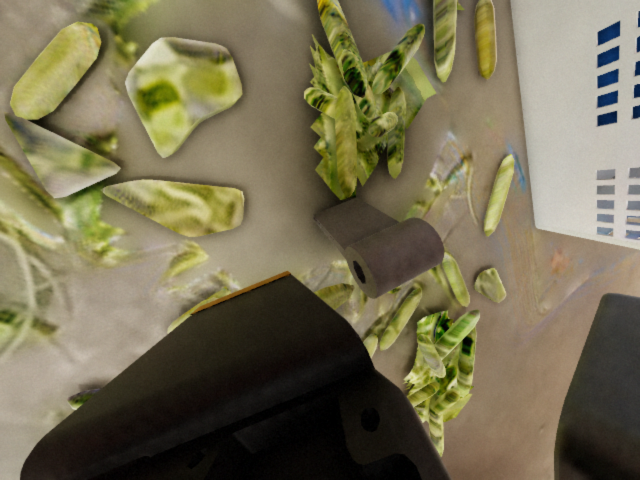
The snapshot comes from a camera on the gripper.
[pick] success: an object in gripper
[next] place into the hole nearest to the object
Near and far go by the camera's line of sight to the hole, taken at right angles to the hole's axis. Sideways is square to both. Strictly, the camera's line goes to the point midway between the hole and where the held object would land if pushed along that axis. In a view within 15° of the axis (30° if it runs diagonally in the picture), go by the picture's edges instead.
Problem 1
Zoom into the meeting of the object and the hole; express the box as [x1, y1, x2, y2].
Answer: [310, 250, 410, 350]
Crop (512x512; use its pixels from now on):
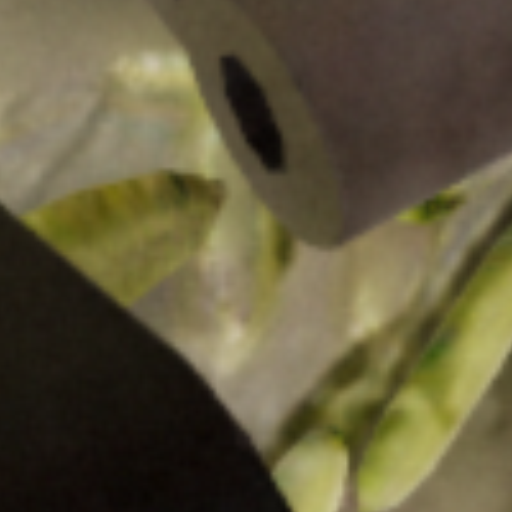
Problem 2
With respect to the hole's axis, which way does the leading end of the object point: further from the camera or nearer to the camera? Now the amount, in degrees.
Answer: Nearer, 5 deg
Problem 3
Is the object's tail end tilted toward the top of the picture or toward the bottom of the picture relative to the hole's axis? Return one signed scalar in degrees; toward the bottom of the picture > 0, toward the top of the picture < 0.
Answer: -1
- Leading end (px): (225, 187)
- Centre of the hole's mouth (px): (252, 114)
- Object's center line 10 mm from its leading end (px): (137, 229)
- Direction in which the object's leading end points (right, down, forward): [0.91, -0.40, 0.12]
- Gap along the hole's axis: 6 mm
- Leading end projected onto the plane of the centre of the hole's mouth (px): (276, 161)
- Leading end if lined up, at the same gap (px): (201, 139)
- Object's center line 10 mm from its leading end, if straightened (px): (139, 231)
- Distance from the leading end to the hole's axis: 5 mm
